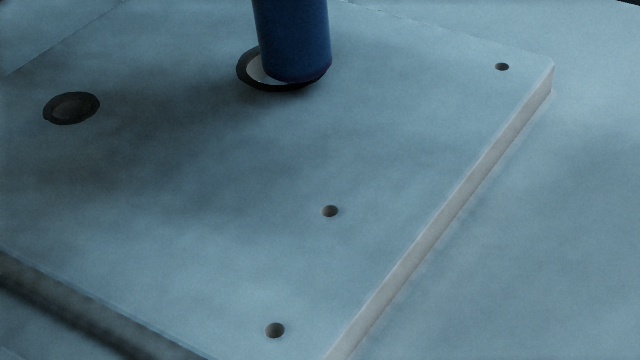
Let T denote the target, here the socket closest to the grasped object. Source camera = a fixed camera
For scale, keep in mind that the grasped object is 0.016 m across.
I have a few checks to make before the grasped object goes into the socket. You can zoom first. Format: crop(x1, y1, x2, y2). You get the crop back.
crop(190, 0, 390, 200)
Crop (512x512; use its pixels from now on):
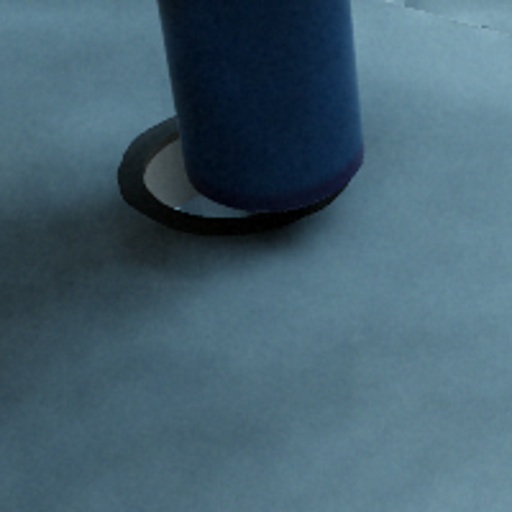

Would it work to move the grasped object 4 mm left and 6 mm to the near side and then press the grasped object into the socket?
Not yet. That move goes the wrong way. Tilt the grasped object's rear end 2° right and 3° to the far side, pivoting on its lower end. Move the grasped object 4 mm left and 6 mm to the far side. Then guide it straight in.

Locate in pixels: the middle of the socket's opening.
(235, 165)

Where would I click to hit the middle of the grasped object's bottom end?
(275, 160)

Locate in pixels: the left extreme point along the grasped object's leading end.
(185, 170)

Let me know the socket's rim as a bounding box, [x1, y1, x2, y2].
[142, 116, 328, 217]

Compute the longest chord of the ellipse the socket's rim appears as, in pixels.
186

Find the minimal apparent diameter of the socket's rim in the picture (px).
101

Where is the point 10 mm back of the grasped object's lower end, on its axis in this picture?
(262, 65)

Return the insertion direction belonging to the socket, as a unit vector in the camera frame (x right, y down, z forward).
[0.05, 0.76, 0.65]

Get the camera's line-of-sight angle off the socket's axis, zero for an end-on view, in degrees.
57

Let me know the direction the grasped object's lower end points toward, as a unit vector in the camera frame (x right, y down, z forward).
[0.09, 0.72, 0.69]

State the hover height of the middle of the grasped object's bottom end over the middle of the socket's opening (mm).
4

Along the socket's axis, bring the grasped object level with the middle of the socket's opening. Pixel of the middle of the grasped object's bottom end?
(278, 198)

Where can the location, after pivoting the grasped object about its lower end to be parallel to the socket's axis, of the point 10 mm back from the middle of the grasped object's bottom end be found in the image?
(267, 61)
